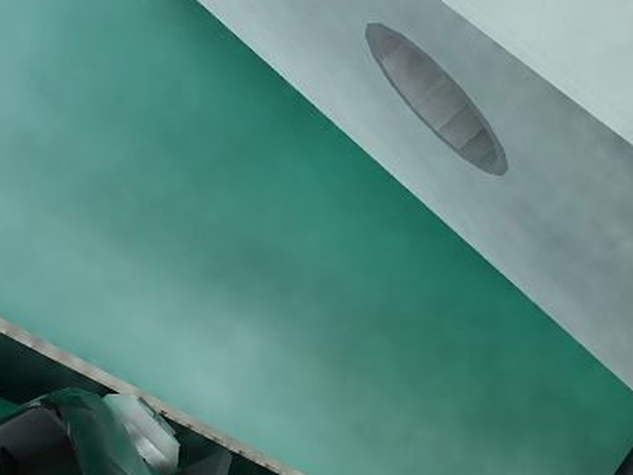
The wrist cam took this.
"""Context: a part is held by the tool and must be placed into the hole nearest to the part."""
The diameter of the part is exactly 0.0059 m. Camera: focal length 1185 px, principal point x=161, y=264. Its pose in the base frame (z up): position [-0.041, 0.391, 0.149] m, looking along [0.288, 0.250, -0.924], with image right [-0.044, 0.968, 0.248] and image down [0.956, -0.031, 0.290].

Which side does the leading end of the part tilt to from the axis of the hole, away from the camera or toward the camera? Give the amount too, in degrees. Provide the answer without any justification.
away, 3.8°

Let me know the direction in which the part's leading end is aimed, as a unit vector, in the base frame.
[-0.68, 0.73, -0.08]

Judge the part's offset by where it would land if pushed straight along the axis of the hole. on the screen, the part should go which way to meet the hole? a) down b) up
b

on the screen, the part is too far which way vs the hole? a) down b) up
a

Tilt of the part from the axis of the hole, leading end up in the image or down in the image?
up

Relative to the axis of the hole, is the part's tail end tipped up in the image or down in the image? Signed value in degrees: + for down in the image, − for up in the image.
2.7

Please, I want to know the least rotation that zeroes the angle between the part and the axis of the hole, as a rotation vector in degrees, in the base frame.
[3, 3, -1]

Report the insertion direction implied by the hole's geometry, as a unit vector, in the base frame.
[-0.68, 0.74, 0.00]

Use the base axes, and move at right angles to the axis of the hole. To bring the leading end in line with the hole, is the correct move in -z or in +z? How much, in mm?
-z, 1 mm
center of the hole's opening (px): x=434, y=100
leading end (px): x=158, y=414
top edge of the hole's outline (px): x=375, y=36
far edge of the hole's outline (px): x=420, y=115
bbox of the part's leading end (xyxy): [123, 378, 193, 450]
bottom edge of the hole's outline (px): x=494, y=164
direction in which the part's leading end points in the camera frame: [0.71, -0.70, 0.06]
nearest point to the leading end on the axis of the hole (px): x=126, y=378
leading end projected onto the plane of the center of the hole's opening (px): x=467, y=136
